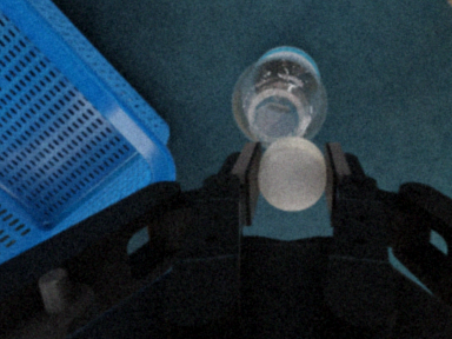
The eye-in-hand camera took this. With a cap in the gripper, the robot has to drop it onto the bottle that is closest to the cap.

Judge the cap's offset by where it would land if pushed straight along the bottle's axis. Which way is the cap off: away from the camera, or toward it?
away
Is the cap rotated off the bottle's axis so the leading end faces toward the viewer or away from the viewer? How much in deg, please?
away, 7 degrees
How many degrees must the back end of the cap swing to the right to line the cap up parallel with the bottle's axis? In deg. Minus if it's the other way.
1
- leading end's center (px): (292, 168)
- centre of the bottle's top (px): (274, 126)
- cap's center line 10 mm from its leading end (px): (292, 175)
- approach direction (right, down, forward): [0.00, -0.30, 0.95]
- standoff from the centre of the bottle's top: 0.0148 m
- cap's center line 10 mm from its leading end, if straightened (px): (292, 177)
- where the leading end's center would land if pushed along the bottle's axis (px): (293, 156)
